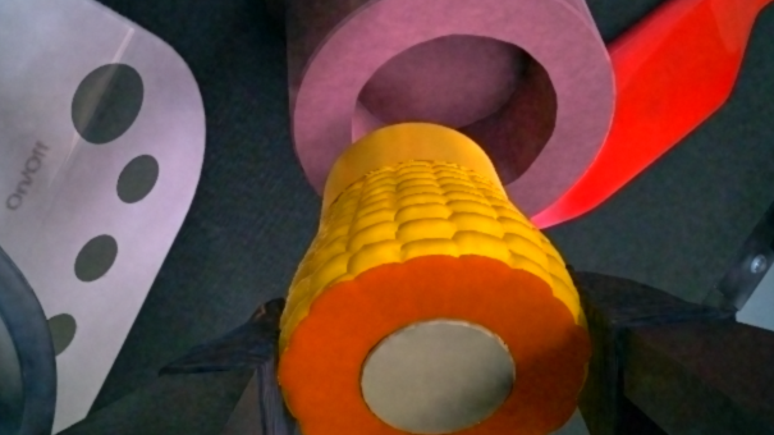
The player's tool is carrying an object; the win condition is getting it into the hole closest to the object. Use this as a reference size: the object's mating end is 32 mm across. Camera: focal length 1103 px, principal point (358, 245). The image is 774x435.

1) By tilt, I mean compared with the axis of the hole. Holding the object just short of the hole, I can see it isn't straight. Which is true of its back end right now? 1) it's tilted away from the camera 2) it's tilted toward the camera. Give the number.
2
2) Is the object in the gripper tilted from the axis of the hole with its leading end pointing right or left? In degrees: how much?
right, 1 degree
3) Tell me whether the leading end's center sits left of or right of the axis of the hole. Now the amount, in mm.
left, 9 mm
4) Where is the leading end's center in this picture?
(410, 195)
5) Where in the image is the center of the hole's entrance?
(454, 123)
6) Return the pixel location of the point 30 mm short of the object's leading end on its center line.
(429, 328)
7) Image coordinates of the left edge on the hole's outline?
(351, 144)
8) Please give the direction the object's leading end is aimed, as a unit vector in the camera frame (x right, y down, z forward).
[-0.04, -0.60, 0.80]
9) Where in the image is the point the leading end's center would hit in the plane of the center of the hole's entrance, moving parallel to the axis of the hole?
(400, 132)
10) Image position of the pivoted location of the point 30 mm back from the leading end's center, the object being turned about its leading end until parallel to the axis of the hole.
(435, 343)
